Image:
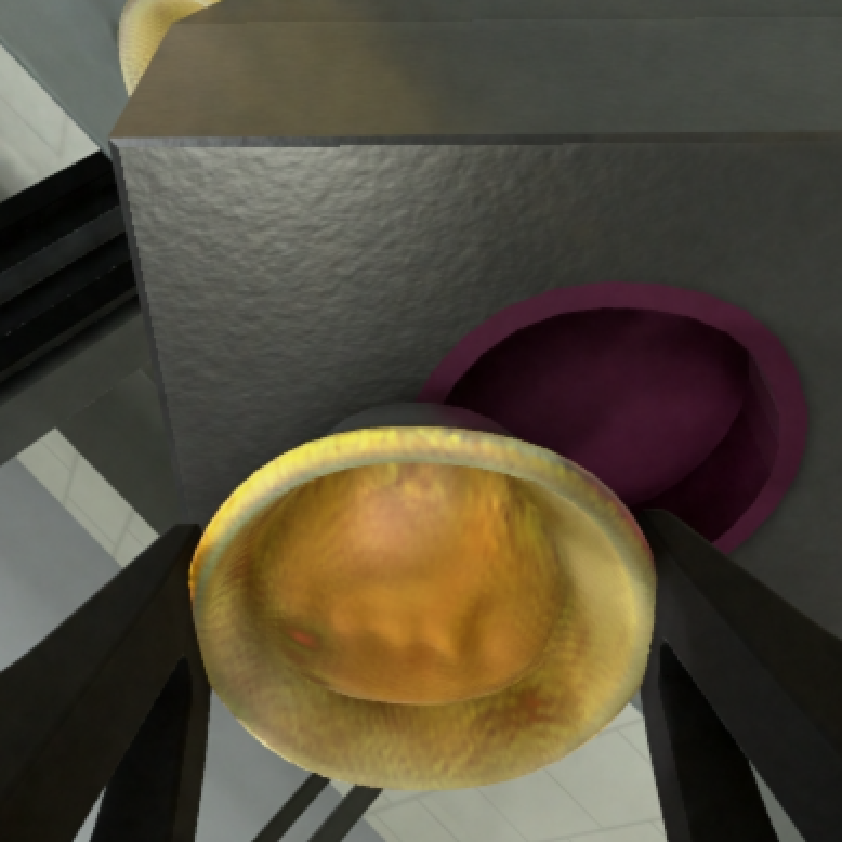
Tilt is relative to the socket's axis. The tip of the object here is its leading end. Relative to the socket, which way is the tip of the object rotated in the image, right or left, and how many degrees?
Left, 2 degrees
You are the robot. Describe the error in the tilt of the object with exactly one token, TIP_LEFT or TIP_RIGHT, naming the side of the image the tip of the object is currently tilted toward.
TIP_LEFT
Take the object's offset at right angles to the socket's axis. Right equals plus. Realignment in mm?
23.5 mm
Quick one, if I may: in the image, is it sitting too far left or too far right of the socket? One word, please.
left
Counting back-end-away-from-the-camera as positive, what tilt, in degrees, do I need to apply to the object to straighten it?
5 degrees
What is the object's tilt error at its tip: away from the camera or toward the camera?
The tip is off by 5° away from the camera.
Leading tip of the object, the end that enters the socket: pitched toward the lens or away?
Away
